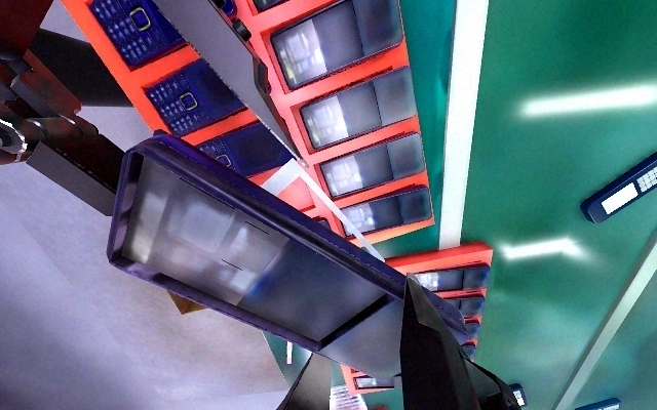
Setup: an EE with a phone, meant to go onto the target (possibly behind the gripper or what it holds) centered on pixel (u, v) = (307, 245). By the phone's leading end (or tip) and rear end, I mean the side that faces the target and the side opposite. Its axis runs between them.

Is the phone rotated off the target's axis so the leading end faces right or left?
right

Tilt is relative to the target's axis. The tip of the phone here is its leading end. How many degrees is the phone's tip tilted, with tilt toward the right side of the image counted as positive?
6°

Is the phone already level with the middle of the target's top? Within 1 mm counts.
no

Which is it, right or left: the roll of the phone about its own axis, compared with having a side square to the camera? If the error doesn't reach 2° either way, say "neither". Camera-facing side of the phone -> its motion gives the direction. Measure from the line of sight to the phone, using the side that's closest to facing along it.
right

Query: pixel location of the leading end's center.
[304, 276]

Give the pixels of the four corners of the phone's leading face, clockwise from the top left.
[159, 121], [463, 308], [378, 355], [129, 240]

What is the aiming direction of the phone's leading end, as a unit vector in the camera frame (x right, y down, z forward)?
[0.06, -0.50, 0.87]

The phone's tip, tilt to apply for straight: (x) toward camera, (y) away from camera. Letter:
y

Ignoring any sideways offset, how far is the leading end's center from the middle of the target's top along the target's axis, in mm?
21.1 mm

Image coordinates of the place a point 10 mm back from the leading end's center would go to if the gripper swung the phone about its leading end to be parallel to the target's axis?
[303, 296]

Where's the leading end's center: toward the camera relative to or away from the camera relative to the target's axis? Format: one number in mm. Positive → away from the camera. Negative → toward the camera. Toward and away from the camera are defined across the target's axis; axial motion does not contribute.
0.2

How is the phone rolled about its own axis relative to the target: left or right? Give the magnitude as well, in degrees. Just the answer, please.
left, 15°

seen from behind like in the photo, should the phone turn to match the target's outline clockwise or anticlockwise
clockwise

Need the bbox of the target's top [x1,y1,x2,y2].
[214, 156, 387, 306]
